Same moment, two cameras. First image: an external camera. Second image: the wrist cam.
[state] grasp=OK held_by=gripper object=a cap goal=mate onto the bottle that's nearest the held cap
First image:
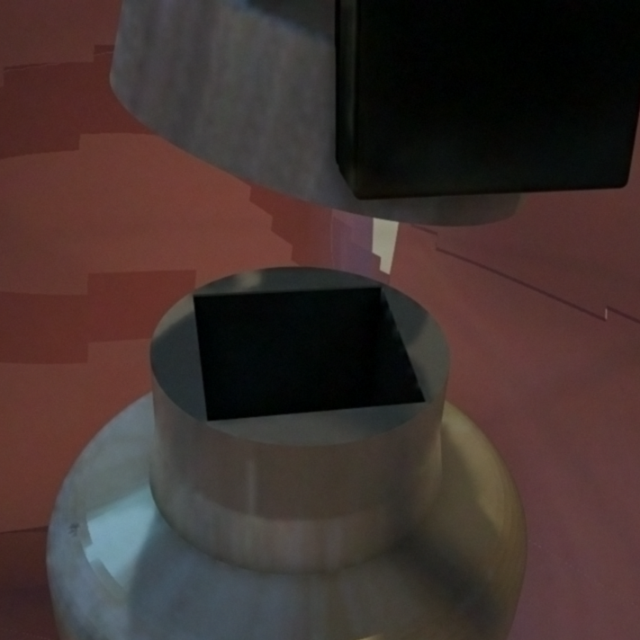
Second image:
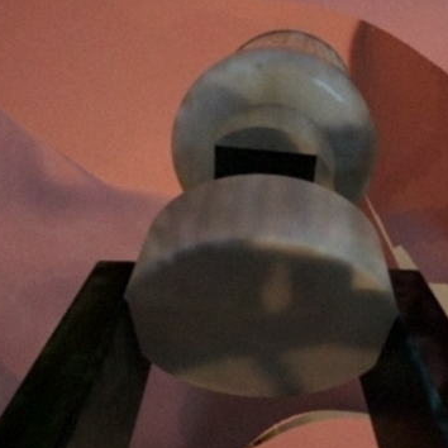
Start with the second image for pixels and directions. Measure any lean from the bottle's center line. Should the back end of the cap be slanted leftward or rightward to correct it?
It should be slanted leftward.
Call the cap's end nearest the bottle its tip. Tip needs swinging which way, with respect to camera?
Away from the camera.
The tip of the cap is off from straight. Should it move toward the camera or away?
away
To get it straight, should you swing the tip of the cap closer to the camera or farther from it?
farther
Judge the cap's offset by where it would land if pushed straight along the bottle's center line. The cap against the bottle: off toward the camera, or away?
away
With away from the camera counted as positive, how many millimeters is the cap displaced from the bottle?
1.8 mm
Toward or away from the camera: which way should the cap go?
Toward the camera
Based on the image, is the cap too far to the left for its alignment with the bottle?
No
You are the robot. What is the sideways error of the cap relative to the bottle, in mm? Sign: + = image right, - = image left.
+2.5 mm
